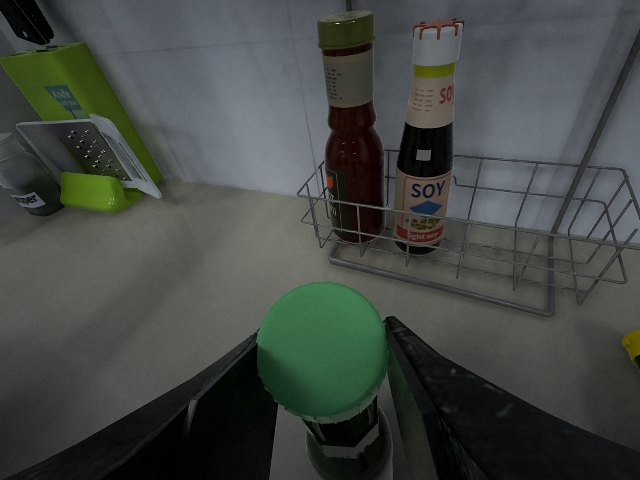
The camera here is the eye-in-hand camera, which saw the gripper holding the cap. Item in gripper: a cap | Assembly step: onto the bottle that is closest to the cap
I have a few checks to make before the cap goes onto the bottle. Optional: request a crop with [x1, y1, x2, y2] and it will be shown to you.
[200, 220, 460, 480]
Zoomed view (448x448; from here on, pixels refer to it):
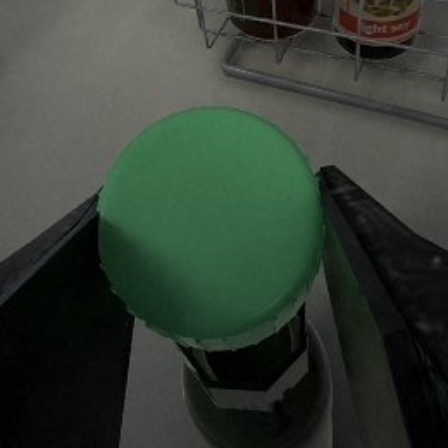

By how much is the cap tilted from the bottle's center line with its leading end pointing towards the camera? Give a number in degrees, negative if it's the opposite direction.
-13

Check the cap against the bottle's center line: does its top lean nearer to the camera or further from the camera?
nearer
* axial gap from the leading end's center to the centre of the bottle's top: 36.9 mm
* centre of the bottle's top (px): [241, 315]
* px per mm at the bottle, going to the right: 4.4
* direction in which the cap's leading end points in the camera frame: [0.13, 0.56, 0.82]
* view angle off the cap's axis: 15°
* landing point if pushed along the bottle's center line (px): [239, 315]
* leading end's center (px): [218, 235]

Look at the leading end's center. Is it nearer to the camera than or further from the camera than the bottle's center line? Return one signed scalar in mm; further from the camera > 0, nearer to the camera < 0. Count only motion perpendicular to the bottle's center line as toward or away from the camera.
0.2
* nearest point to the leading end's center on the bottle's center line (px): [220, 236]
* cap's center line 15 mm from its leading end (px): [208, 211]
